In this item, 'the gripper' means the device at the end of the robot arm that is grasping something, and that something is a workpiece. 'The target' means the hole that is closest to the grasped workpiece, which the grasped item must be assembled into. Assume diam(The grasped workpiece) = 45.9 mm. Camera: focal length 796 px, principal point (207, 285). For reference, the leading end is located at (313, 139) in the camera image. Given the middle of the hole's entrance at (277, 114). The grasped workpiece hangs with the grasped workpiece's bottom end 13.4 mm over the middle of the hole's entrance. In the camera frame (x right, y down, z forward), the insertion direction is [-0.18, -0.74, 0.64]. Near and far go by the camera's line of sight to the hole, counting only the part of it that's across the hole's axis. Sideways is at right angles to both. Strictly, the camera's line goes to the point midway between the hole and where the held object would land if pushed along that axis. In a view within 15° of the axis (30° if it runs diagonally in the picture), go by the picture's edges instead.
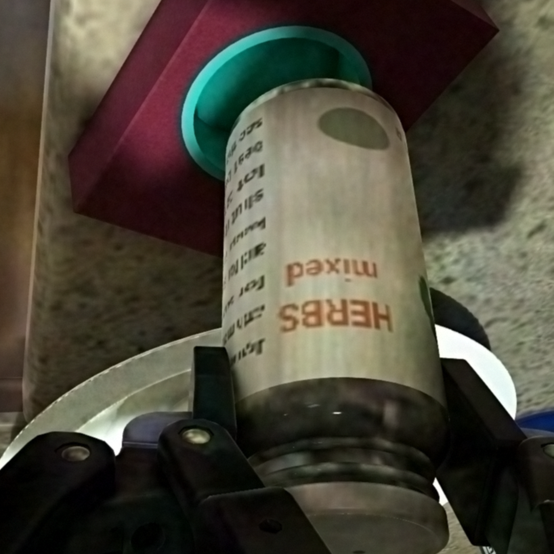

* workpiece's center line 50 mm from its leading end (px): (324, 298)
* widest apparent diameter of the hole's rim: 174 px
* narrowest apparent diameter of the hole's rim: 133 px
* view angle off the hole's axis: 39.8 degrees
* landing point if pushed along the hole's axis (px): (301, 108)
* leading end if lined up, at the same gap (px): (289, 145)

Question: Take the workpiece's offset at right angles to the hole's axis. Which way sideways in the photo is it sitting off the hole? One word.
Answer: right

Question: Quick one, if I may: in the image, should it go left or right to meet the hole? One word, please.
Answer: left

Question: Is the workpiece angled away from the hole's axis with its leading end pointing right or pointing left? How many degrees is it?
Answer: right, 13.3 degrees

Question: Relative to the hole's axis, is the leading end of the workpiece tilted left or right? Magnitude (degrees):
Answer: right, 13.3 degrees

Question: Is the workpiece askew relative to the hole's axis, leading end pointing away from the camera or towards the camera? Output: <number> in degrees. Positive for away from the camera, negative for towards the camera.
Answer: -1.5

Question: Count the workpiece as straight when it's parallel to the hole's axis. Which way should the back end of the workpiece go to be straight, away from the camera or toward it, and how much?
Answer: Toward the camera, 1.5 degrees.
